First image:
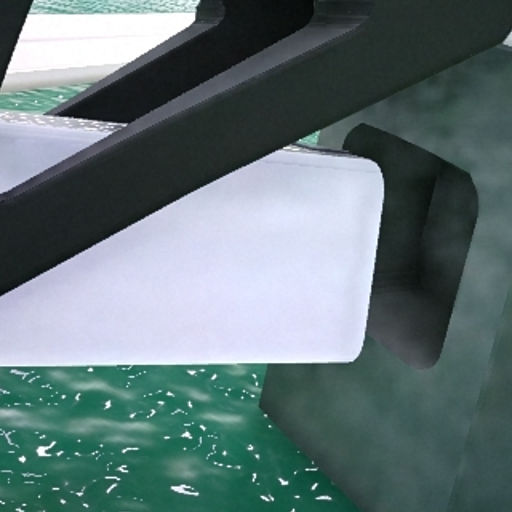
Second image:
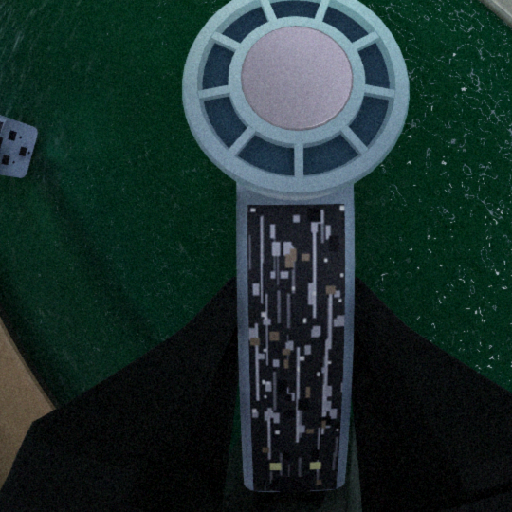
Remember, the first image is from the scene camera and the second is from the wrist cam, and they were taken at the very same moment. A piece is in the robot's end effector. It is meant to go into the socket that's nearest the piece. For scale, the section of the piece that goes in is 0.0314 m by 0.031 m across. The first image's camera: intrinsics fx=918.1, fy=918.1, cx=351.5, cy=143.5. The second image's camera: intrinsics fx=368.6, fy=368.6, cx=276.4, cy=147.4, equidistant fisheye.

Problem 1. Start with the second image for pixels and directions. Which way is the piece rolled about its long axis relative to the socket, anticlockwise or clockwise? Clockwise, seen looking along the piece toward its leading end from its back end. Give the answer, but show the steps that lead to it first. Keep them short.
Across its leading end, its midline runs from [246, 464] to [340, 462]
Matched to the socket, that would run from [248, 459] to [340, 467]
So it's rolled about 11° anticlockwise
Final answer: Anticlockwise
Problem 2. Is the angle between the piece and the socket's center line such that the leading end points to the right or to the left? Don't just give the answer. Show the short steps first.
Leading end at [293, 464]
50 mm back along its center line: [294, 335]
If it were straight, that would be at [258, 337]
The difference has a component of 34.3 px to the right
At about 3.34 px/mm, that's 34.3 / 3.34 = 10.3 mm
Its back end leans asin(10.3 / 50) = 12° that way, so its leading end points to the left
Final answer: Left
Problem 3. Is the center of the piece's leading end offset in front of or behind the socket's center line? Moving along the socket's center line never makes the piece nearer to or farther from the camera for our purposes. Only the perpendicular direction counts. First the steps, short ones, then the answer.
The second image: leading end at [293, 464], socket at [278, 484]
The first image: leading end at [328, 245], socket at [388, 240]
Let g be the gap along the axis, d the offset away from the second image's camera, and s the offset to the right in the second image
s ≈ 6.7 mm
In the second image it looks 5.7 mm out along the axis: 0.79 g + 0.62 d - 0.02 s = 5.7
In the first image it looks 0.2 mm across the axis (down is positive): 1.0 d - 0.07 s = 0.2
Solving: g = 6.9 mm, d = 0.7 mm
Final answer: Behind
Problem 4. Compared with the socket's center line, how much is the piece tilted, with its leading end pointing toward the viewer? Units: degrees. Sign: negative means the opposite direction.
-4
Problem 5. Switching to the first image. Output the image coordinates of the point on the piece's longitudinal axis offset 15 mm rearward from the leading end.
[241, 240]
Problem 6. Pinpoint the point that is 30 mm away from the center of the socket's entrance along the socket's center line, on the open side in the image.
[227, 248]
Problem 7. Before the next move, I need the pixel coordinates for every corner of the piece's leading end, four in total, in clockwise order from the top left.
[301, 139], [389, 160], [360, 370], [278, 314]
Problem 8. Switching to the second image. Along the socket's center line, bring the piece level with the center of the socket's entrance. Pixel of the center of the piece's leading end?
[297, 478]
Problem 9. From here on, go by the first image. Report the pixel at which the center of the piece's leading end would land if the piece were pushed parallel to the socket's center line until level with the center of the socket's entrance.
[361, 243]
